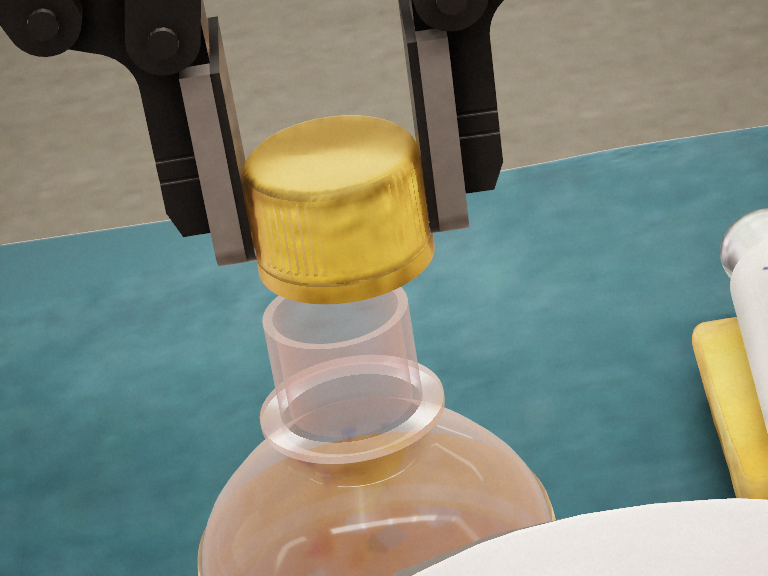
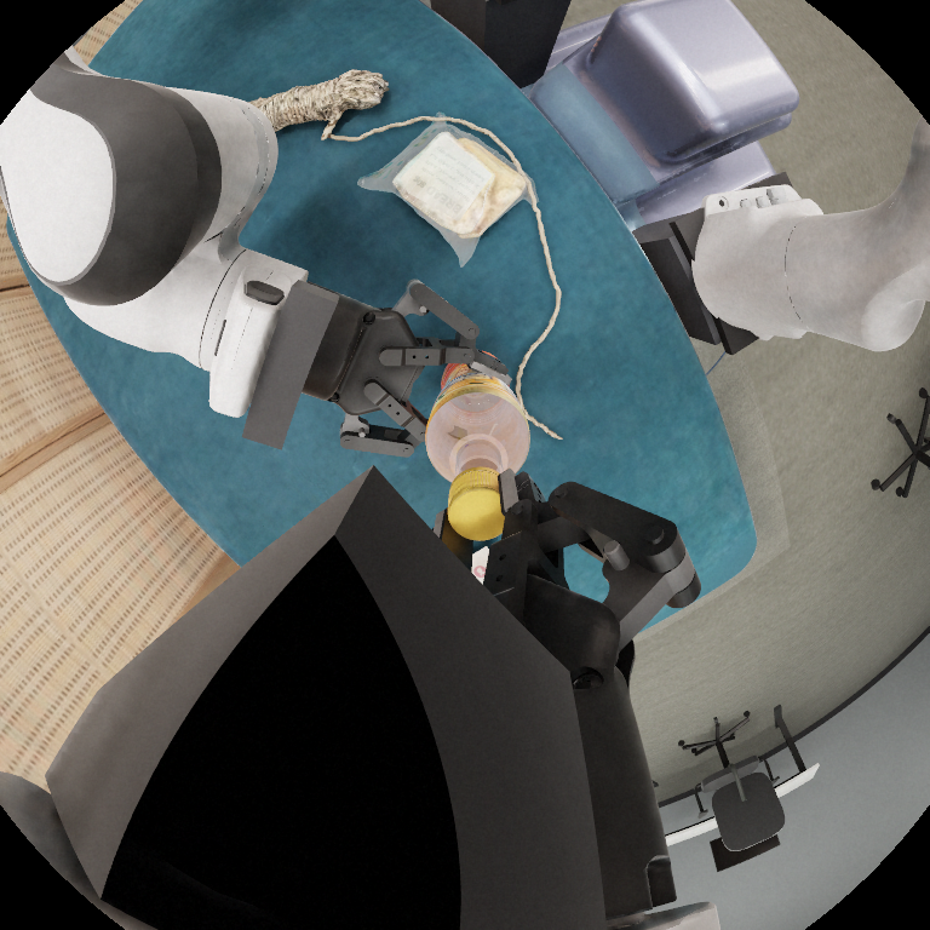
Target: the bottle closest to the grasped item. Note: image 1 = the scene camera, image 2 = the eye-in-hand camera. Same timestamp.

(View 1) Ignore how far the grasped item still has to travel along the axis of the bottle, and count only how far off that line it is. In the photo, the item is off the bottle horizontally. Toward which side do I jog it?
The left side

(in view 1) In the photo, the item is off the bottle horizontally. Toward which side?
The right side

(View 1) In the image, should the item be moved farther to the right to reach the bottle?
No

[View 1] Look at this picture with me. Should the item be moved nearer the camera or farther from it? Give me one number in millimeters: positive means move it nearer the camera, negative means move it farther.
+4.6 mm
